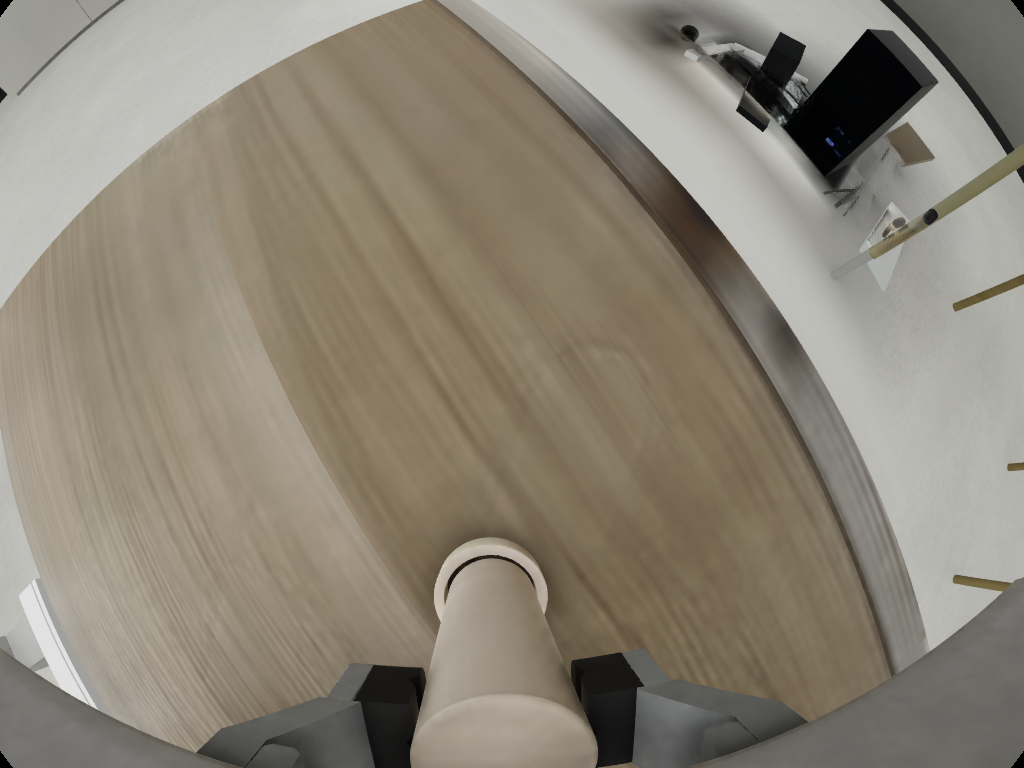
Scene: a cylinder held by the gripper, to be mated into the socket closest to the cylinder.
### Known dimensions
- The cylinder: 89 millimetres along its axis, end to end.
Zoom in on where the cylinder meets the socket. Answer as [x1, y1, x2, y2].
[370, 438, 700, 768]
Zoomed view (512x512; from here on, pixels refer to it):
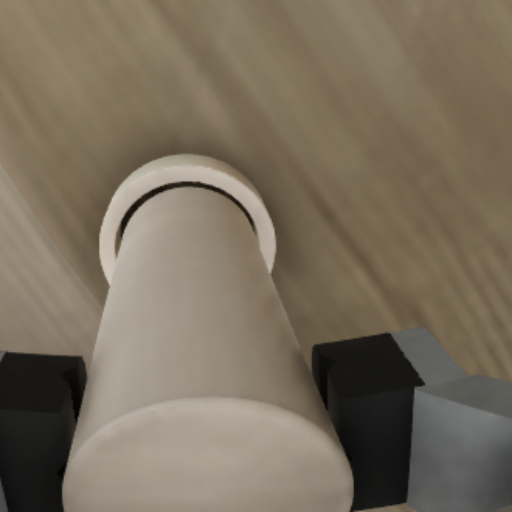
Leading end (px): (188, 248)
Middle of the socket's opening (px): (187, 250)
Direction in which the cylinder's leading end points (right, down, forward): [-0.06, 0.15, 0.99]
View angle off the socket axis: 19 degrees
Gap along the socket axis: 4.1 mm
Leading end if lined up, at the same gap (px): (187, 255)
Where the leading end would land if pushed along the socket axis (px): (188, 243)
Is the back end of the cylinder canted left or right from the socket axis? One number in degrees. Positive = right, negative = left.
0
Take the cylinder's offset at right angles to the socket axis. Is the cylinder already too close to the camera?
Yes
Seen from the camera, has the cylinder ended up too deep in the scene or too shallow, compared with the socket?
Too shallow
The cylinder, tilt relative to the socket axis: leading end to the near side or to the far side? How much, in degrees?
1 degree to the near side
